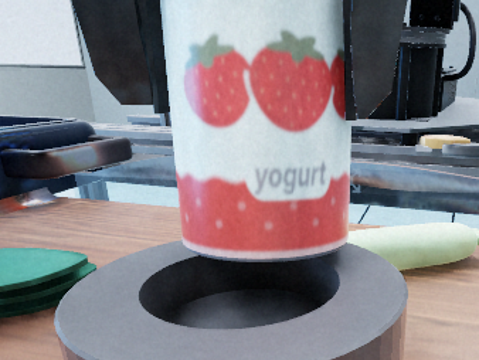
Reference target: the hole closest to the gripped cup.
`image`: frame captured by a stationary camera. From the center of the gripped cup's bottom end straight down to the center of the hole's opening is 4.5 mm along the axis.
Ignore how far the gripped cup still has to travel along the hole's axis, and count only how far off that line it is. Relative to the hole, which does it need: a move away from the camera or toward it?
toward
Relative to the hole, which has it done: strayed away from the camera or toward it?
away
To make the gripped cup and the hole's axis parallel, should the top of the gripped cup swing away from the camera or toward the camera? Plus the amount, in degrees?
toward, 5°
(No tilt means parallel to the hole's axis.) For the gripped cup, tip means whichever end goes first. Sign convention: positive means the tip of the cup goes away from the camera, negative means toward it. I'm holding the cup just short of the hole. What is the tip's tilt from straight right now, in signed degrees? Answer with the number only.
-5
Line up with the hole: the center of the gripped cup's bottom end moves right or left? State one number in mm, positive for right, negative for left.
-7.0
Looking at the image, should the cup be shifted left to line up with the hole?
Yes
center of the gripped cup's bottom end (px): (267, 240)
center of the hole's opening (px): (243, 281)
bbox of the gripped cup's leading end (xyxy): [183, 223, 348, 263]
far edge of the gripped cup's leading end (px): (264, 223)
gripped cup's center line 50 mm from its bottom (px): (261, 42)
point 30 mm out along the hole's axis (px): (233, 157)
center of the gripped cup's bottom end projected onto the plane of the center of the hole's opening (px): (268, 255)
